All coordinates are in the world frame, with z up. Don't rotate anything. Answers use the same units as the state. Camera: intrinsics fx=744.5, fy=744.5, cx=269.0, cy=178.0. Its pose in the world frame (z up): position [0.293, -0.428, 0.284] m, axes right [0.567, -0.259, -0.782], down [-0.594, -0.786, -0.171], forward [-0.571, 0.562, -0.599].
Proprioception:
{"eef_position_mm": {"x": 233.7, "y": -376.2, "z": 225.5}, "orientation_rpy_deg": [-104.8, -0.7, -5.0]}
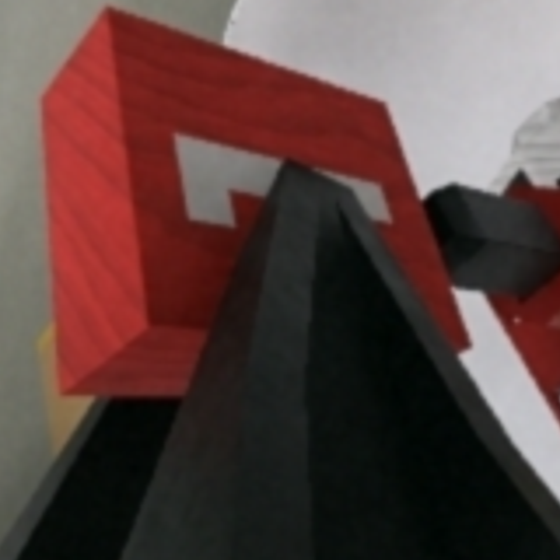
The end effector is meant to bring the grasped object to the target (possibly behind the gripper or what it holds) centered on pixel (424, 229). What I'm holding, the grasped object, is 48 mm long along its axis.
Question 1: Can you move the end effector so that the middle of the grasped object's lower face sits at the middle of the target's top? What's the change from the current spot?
{"x": 3.5, "y": 1.3, "z": -7.2}
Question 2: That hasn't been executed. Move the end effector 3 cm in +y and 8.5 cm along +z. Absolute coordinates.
{"x": 233.7, "y": -346.2, "z": 310.5}
